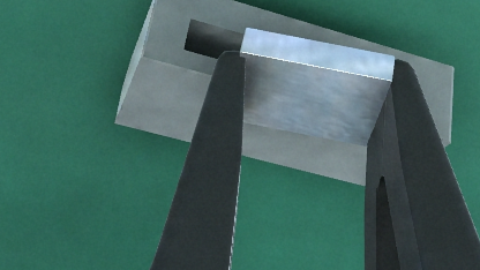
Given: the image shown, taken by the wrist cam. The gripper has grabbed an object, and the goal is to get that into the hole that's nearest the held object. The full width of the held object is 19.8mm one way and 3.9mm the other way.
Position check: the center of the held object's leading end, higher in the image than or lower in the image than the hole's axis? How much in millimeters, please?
lower, 12.8 mm
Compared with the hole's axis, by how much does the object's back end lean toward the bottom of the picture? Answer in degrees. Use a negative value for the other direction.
-5.3
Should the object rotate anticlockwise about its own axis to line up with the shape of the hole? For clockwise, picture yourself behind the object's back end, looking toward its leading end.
yes
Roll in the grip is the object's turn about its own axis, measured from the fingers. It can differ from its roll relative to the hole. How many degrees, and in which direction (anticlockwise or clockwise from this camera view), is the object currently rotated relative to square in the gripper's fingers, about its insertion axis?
9.3°, clockwise
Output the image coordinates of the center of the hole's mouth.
(252, 52)
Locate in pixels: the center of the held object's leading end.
(303, 122)
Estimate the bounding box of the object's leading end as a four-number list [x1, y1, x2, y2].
[236, 99, 369, 146]
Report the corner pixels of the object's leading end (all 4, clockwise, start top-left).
(241, 99), (369, 123), (366, 146), (236, 121)
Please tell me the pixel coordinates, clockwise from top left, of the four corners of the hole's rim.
(190, 18), (317, 55), (313, 86), (183, 49)
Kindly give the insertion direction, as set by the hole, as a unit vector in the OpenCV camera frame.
[-0.34, 0.39, 0.86]
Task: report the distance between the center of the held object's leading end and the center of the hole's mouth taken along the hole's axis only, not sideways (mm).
4.8 mm
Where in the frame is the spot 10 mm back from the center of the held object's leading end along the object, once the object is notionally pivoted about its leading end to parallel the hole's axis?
(328, 98)
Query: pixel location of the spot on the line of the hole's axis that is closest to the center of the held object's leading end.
(261, 39)
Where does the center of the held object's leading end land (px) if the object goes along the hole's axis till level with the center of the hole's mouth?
(293, 133)
